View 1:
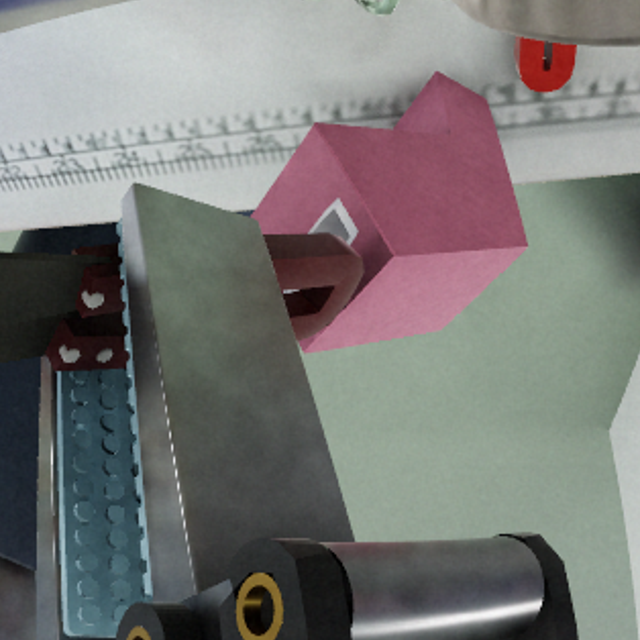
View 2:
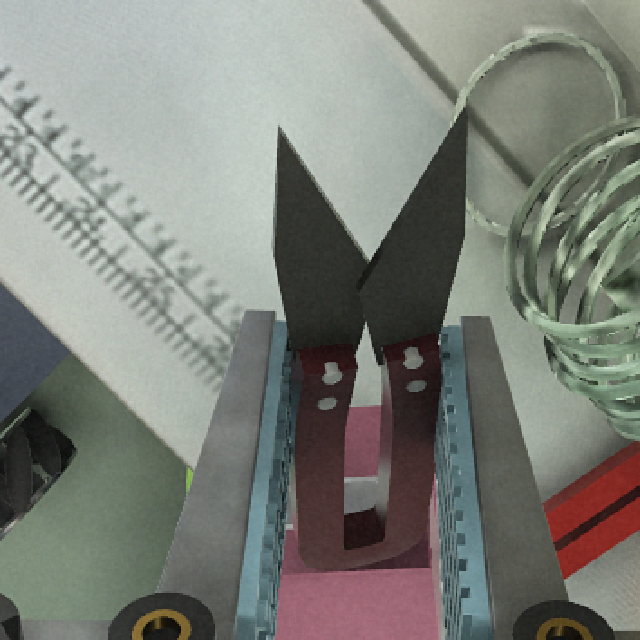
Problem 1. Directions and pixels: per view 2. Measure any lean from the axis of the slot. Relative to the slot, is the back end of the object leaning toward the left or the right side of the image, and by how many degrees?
Toward the right side, 5 degrees
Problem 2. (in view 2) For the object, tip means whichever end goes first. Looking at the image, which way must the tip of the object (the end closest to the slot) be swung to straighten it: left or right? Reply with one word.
right
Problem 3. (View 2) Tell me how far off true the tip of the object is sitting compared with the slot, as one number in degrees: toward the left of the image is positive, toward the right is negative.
5°
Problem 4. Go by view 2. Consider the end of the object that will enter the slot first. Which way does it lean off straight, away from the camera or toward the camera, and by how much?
Away from the camera, 6°
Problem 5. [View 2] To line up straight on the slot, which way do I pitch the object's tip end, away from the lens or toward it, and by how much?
Toward the lens, 6°
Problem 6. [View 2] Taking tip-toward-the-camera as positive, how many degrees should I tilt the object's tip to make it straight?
6 degrees
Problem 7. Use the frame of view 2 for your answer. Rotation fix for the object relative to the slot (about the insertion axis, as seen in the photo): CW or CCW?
CW
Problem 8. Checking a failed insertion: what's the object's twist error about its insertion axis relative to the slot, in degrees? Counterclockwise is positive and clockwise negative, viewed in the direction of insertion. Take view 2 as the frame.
13°
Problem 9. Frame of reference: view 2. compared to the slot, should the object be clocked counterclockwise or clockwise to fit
clockwise
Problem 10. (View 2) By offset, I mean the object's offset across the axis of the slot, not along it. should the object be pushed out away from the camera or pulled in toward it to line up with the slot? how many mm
pushed out away from the camera, 14.0 mm
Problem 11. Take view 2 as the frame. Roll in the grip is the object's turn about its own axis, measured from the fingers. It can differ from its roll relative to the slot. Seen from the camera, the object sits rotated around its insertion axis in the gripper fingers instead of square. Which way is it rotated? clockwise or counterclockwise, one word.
counterclockwise
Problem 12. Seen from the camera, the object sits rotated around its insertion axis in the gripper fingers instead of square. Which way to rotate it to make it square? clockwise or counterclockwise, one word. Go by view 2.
clockwise
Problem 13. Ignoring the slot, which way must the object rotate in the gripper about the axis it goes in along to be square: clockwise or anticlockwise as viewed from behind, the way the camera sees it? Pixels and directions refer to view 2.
clockwise
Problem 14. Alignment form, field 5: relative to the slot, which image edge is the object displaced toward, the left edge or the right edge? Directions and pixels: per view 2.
Right edge
